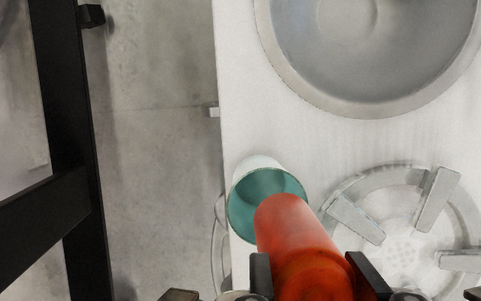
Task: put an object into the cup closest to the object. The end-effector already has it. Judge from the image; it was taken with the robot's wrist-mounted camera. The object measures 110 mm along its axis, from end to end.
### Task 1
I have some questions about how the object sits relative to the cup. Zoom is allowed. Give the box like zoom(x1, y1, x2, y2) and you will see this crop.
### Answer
zoom(180, 101, 380, 301)
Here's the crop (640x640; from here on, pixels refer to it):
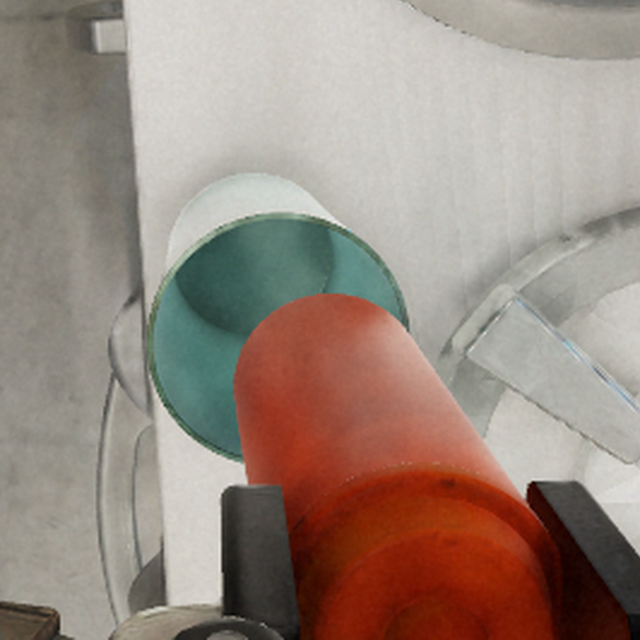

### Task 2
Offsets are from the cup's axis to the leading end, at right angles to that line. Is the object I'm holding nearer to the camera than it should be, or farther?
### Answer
It's farther than it should be.

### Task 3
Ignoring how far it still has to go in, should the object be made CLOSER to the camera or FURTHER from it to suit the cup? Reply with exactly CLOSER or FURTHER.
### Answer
CLOSER

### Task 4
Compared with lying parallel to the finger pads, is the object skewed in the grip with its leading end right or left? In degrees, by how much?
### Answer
Left, 1°

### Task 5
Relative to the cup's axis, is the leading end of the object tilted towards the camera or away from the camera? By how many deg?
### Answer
Away, 1°

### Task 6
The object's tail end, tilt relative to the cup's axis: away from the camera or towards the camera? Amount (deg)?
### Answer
Towards, 1°
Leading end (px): (328, 384)
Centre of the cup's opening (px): (278, 342)
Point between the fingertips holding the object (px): (399, 551)
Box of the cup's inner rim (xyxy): [152, 219, 404, 461]
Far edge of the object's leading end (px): (357, 470)
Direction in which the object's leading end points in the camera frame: [-0.03, -0.15, 0.99]
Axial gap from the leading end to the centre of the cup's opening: 1.0 mm
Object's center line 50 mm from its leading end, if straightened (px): (372, 501)
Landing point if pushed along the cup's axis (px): (327, 382)
